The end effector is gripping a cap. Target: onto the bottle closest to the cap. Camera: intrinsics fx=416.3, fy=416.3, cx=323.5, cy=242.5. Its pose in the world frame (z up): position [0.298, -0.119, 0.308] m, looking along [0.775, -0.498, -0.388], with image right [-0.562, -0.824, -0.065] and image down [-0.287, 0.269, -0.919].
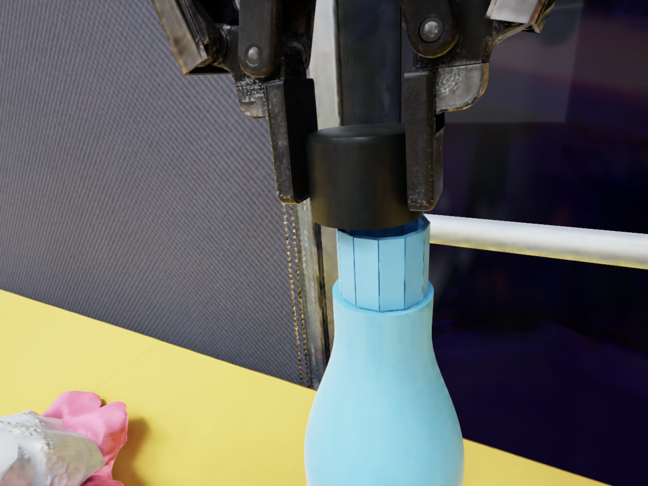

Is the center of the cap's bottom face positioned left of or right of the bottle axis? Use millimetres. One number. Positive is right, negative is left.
-5

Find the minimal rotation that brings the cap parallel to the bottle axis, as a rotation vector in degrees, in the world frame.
[-2, -3, 0]

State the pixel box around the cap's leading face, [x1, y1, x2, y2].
[311, 199, 424, 230]

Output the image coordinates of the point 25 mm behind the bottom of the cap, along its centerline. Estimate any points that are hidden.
(363, 137)

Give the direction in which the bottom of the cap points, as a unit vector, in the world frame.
[-0.05, 0.03, -1.00]

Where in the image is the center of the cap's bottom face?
(366, 213)

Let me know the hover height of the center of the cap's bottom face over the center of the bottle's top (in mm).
4 mm

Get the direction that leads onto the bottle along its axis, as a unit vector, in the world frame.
[0.00, 0.00, -1.00]

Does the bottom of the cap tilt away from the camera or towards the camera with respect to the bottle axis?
Towards

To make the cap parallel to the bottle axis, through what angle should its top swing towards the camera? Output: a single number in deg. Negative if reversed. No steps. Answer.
3

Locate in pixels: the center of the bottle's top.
(381, 221)

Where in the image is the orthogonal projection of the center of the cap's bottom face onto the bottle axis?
(381, 211)

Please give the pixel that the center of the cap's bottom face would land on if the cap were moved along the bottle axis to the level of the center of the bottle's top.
(367, 223)
